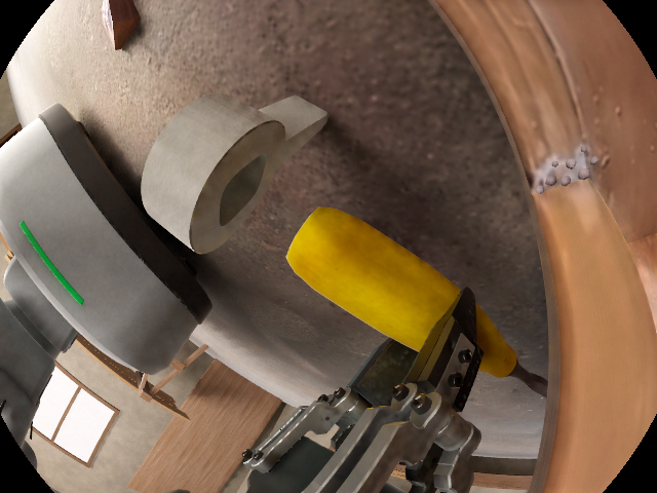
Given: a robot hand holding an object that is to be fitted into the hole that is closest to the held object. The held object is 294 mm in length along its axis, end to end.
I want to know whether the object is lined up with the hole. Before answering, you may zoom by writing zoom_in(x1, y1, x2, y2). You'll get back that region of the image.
zoom_in(110, 60, 460, 410)
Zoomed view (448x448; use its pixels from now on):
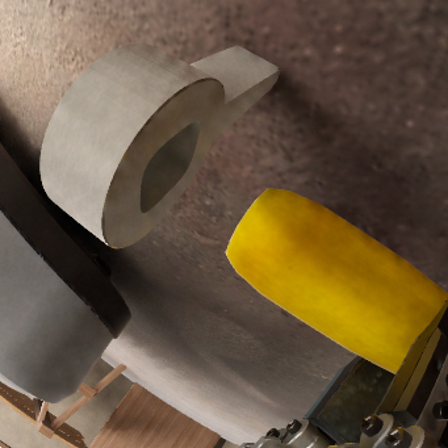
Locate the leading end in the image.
(243, 219)
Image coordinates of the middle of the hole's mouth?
(170, 167)
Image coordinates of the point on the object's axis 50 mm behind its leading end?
(364, 297)
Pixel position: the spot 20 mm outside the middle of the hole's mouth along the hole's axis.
(217, 198)
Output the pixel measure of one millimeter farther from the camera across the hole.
1.0
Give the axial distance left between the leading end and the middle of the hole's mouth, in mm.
31.3 mm
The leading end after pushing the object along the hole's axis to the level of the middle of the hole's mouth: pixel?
(168, 170)
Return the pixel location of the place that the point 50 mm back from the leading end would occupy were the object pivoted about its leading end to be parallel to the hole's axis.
(364, 298)
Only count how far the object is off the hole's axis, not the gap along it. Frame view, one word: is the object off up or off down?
down
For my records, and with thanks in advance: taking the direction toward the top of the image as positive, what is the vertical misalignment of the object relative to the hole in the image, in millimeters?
-1.2 mm
